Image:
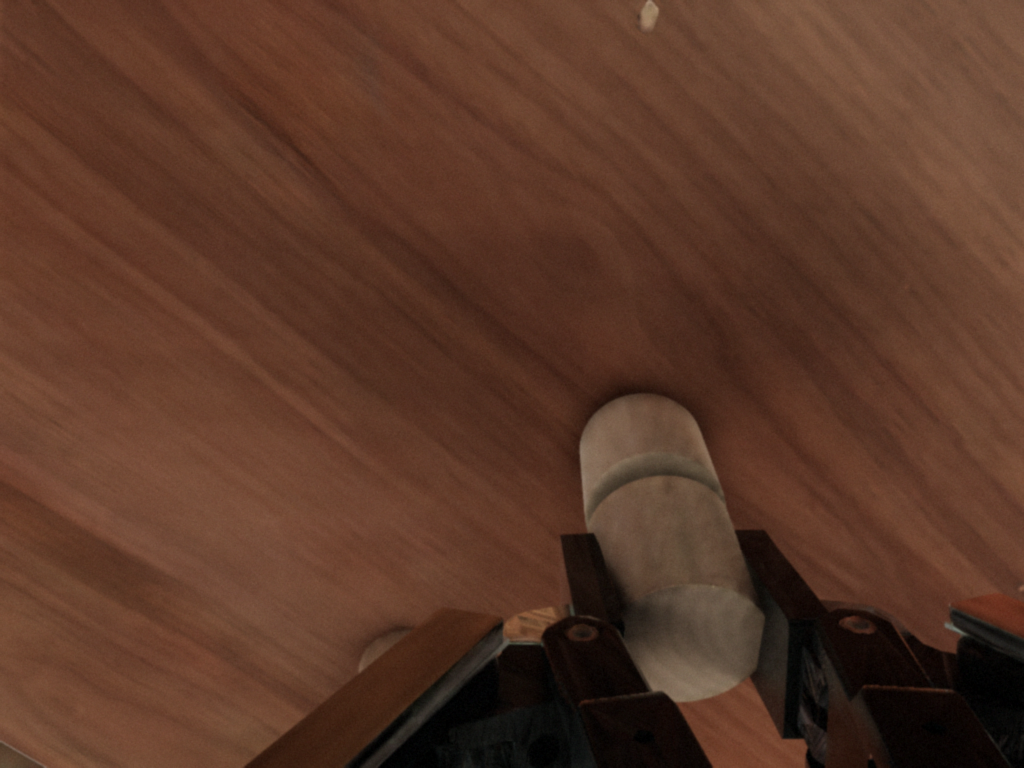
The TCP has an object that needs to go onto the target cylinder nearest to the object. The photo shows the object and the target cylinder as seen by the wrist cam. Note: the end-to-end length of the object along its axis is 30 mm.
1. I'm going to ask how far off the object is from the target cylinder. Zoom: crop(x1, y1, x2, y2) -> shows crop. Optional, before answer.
crop(520, 430, 800, 710)
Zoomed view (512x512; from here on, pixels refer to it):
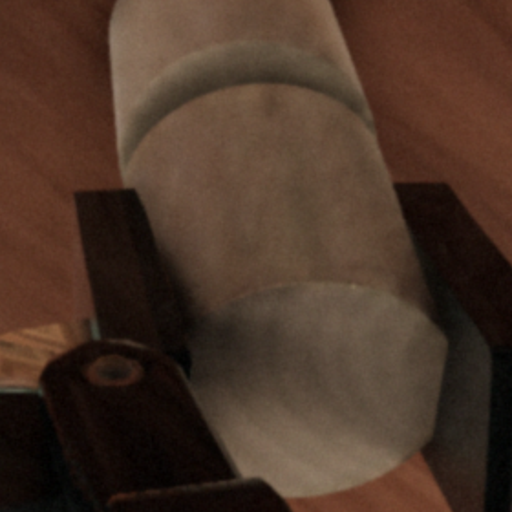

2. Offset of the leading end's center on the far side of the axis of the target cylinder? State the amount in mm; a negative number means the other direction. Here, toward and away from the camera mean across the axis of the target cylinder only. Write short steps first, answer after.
Leading end at (252, 186), target cylinder at (247, 155)
Gap along the axis ≈ 3.8 mm
Pushed straight on, it lands at (248, 167)
Its miss has a component of 12.0 px further from the camera
Scale that way ≈ 7.55 px/mm
Offset = 12.0 / 7.55 = 1.6 mm
=> 1.6

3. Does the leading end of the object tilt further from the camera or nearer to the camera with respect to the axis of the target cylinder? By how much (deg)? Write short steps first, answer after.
Leading end at (252, 186)
20 mm back along its center line: (286, 317)
If it were straight, that would be at (277, 301)
The difference has a component of 18.2 px further from the camera
At about 8.21 px/mm, that's 18.2 / 8.21 = 2.2 mm
Its rear end leans asin(2.2 / 20) = 6° that way, so its leading end points nearer to the camera
=> 6° nearer
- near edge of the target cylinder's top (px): (223, 44)
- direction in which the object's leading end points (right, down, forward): [-0.02, -0.49, 0.87]
